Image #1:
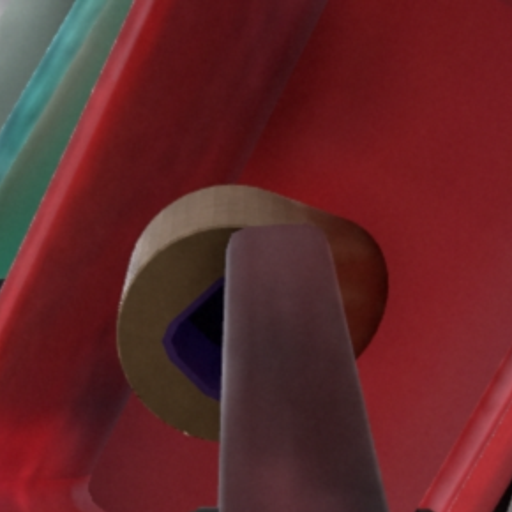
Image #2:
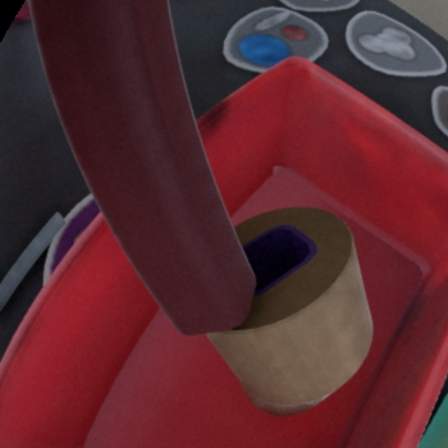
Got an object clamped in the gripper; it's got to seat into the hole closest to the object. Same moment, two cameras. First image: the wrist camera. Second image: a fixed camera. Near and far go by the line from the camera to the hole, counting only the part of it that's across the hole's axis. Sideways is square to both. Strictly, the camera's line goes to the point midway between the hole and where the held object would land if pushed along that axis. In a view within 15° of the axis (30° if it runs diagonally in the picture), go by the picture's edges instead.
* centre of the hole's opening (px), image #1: (231, 338)
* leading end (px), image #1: (278, 269)
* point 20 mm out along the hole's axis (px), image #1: (230, 383)
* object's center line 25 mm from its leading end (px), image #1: (282, 316)
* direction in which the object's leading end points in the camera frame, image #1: [0.02, -0.42, 0.91]
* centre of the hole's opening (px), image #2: (265, 258)
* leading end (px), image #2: (216, 302)
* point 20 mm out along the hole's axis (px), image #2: (235, 173)
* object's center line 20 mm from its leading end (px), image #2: (170, 217)
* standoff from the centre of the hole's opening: 0.7 mm
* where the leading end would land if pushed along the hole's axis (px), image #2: (217, 305)
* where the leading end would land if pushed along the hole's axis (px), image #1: (278, 267)
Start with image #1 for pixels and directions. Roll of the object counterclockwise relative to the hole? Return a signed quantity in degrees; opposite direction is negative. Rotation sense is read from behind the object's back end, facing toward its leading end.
-40
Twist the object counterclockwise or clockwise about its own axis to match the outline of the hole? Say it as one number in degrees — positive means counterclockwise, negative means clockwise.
40
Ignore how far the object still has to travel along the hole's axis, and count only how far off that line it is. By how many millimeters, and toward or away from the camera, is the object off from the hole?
11.7 mm toward the camera.
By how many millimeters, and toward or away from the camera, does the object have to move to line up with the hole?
11.7 mm away from the camera.
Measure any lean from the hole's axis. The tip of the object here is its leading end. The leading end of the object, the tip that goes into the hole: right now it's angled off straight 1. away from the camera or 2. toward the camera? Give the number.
1
